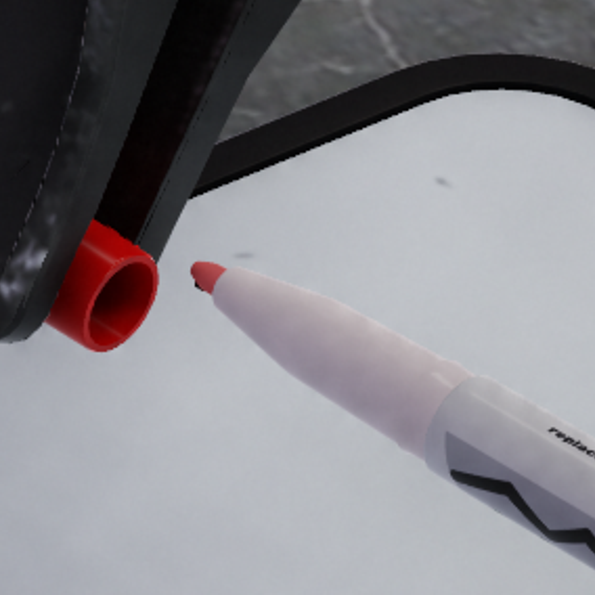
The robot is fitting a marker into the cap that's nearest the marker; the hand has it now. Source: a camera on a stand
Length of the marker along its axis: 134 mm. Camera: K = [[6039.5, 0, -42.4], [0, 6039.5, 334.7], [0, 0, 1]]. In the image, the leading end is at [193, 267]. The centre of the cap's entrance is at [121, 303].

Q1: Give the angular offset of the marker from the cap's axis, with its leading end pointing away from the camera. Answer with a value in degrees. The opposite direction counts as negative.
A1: +1
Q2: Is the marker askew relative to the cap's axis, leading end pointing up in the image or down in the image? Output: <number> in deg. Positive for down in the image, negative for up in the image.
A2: +1
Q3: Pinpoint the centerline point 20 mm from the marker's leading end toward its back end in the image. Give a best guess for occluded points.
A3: [354, 362]
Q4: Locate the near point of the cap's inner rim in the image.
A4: [100, 291]
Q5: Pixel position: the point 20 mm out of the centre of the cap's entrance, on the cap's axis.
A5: [278, 403]
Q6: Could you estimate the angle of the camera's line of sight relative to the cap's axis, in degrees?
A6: 59
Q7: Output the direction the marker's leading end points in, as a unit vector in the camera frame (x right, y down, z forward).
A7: [-0.71, -0.44, 0.55]
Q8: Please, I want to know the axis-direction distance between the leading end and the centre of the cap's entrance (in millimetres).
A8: 5.7
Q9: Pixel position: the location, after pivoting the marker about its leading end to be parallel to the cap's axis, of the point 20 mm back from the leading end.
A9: [353, 366]
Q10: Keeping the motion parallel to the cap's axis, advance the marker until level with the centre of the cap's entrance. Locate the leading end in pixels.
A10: [148, 239]
